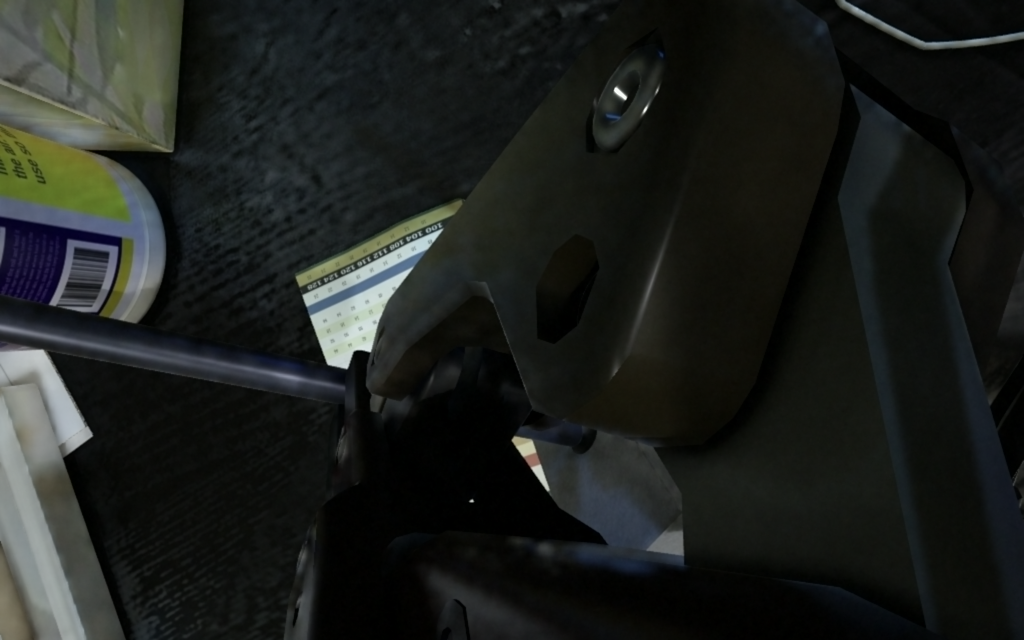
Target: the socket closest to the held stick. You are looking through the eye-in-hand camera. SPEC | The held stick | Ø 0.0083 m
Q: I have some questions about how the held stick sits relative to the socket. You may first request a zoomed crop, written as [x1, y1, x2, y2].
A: [520, 380, 620, 480]
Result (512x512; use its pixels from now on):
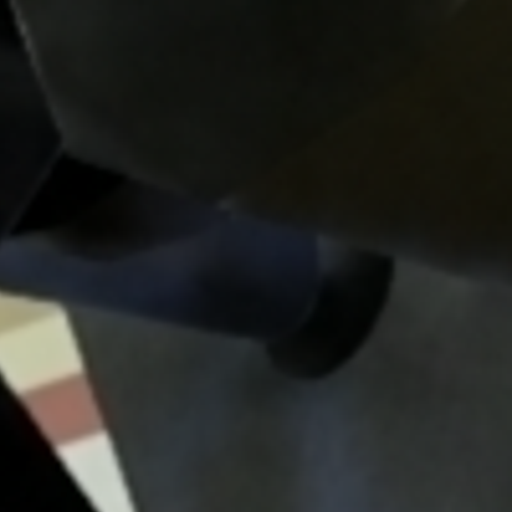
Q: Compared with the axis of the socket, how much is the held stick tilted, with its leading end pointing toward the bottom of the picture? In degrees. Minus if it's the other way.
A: -13
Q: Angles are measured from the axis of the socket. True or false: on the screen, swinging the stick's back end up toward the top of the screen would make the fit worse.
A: False
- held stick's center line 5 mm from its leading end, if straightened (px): (219, 236)
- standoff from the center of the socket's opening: 3.1 mm
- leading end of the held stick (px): (286, 270)
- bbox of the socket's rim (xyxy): [263, 198, 394, 380]
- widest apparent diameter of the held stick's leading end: 149 px
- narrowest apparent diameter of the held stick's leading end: 85 px
